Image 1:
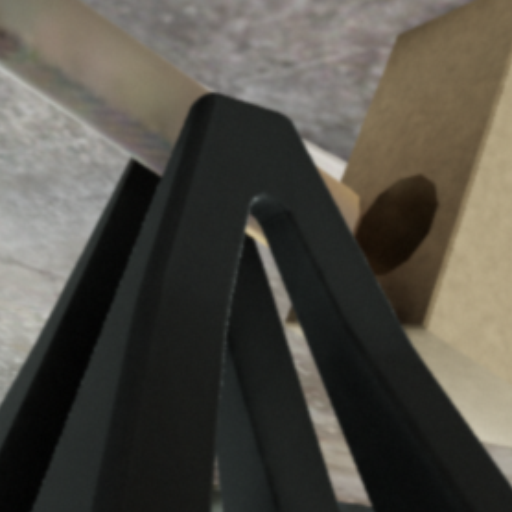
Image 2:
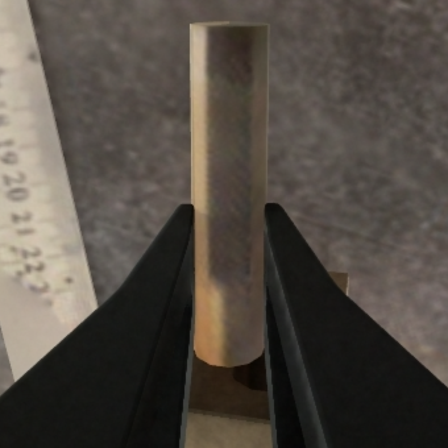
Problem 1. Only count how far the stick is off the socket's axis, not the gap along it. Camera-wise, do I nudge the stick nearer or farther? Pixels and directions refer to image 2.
farther
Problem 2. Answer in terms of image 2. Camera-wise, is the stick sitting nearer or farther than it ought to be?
nearer
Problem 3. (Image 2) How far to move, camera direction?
1.1 mm away from the camera.
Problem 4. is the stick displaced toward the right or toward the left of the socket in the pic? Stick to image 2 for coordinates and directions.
toward the left
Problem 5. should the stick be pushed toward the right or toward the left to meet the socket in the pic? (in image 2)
toward the right
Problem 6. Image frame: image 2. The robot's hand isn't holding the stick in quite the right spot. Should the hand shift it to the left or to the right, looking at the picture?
It should shift it to the right.
